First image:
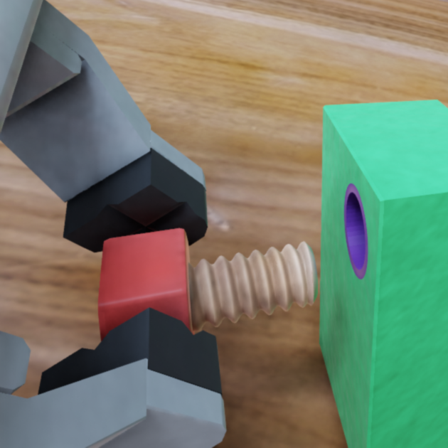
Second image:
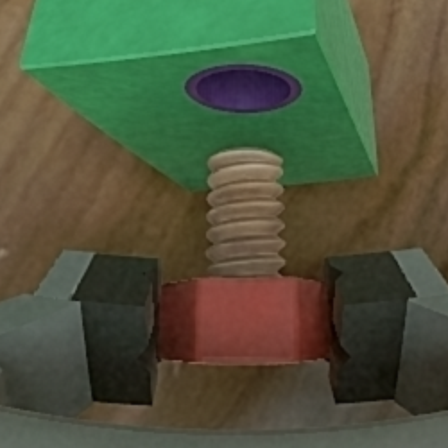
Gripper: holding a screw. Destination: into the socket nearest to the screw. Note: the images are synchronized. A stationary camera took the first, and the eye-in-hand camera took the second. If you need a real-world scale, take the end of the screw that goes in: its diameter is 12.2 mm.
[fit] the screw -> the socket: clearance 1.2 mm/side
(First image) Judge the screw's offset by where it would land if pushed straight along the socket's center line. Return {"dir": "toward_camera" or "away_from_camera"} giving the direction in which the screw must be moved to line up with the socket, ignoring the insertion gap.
{"dir": "toward_camera"}
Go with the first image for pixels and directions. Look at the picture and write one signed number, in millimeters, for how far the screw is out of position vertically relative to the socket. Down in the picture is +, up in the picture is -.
+6.4 mm
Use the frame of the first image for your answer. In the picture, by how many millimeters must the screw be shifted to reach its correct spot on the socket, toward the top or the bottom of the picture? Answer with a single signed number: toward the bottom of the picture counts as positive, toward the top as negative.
-6.4 mm
